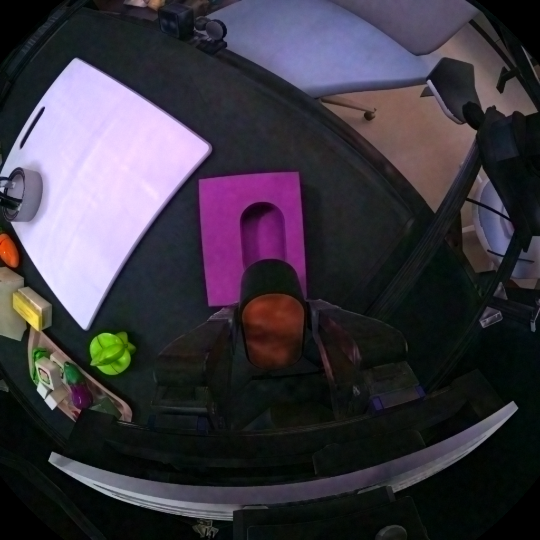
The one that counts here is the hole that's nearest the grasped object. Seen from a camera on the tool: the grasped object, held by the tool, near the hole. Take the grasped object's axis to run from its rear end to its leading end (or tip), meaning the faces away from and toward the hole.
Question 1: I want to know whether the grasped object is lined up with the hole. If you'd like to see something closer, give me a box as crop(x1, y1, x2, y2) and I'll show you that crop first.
crop(180, 120, 450, 390)
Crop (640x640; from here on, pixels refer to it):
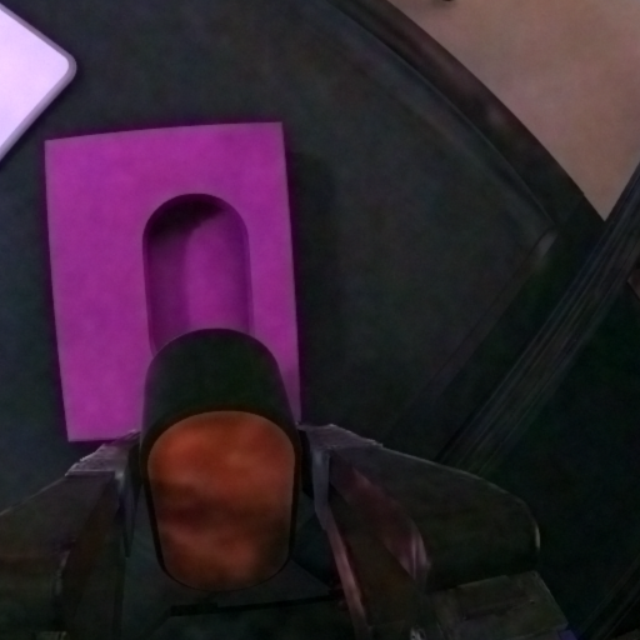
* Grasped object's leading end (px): [215, 430]
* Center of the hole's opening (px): [198, 290]
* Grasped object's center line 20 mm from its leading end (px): [220, 478]
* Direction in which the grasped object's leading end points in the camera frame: [-0.06, -0.52, 0.85]
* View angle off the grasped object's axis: 39 degrees
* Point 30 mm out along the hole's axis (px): [199, 291]
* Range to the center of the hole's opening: 19.8 cm
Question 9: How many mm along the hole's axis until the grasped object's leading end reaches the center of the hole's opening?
Can't tell exactly from nearly end-on: roughly 28 to 49 mm. A side view would help.
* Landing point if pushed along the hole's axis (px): [210, 399]
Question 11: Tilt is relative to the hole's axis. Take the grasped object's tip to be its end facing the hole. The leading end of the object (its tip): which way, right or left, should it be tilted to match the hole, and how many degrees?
Right, 2°
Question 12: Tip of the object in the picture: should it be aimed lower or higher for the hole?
lower
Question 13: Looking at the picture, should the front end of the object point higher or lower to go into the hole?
lower
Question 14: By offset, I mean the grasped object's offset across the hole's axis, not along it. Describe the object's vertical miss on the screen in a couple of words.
Too far down
